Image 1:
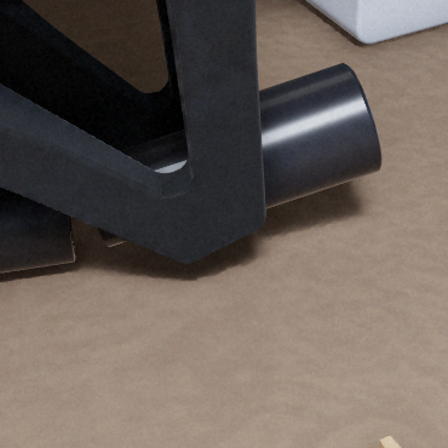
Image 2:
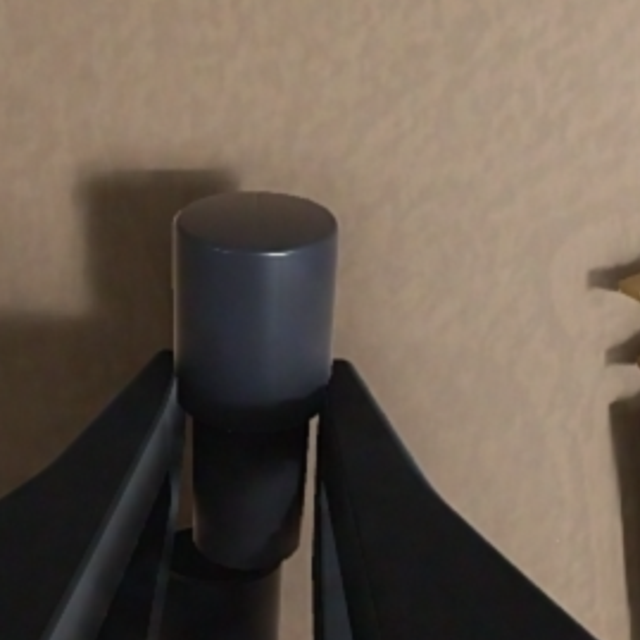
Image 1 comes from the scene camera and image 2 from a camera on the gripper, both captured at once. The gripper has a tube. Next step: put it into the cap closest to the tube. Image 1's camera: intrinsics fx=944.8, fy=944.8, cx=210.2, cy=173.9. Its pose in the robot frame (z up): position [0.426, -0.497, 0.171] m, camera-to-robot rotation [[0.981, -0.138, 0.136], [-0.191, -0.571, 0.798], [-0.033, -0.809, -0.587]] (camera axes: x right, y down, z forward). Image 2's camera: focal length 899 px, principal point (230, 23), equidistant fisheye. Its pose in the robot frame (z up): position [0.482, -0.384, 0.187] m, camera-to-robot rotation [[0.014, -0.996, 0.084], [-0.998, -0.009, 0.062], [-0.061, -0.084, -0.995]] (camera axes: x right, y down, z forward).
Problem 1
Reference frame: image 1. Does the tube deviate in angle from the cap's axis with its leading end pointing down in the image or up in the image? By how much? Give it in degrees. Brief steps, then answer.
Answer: Leading end at (95, 205)
30 mm back along its center line: (279, 144)
If it were straight, that would be at (283, 178)
The difference has a component of 34.0 px up in the image
At about 6.38 px/mm, that's 34.0 / 6.38 = 5.3 mm
Its tail end leans asin(5.3 / 30) = 10° that way, so its leading end points down in the image
=> 10 degrees down

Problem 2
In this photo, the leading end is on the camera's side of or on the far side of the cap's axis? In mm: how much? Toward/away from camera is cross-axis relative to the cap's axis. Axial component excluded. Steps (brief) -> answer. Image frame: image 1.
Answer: Image 1: leading end at (95, 205), cap at (68, 206)
Image 2: leading end at (247, 534), cap at (215, 551)
Let g be the gap along the axis, d the offset away from image 1's camera, and s the offset downward in image 1
s ≈ 0.4 mm
In image 1 it looks 4.2 mm out along the axis: 1.0 g + 0.02 d = 4.2
In image 2 it looks 4.0 mm across the axis (right is positive): -0.75 d + 0.66 s = 4.0
Solving: g = 4.3 mm, d = -5.0 mm
=> 5.0 mm to the camera's side

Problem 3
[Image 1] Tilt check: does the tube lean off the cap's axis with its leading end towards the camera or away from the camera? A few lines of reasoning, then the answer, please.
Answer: If it were straight, the tube would be seen about 91° from end-on
It's seen about 82° from end-on
Its tail end leans 91 - 82 = 9° towards the camera, so its leading end points away from the camera
=> away
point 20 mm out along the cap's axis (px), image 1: (191, 189)
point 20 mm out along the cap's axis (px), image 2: (216, 413)
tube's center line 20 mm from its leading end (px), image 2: (251, 405)
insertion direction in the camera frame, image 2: [-0.01, 1.00, -0.08]
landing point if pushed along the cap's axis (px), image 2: (246, 562)
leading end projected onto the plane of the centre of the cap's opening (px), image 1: (67, 209)

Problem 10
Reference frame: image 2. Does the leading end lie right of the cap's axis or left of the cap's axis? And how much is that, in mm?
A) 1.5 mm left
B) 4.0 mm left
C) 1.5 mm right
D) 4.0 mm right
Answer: D

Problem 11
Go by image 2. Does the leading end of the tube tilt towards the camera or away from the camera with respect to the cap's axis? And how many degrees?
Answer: 14 degrees away

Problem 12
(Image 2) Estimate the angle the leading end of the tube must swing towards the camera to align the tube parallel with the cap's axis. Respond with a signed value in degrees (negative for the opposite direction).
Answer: 14
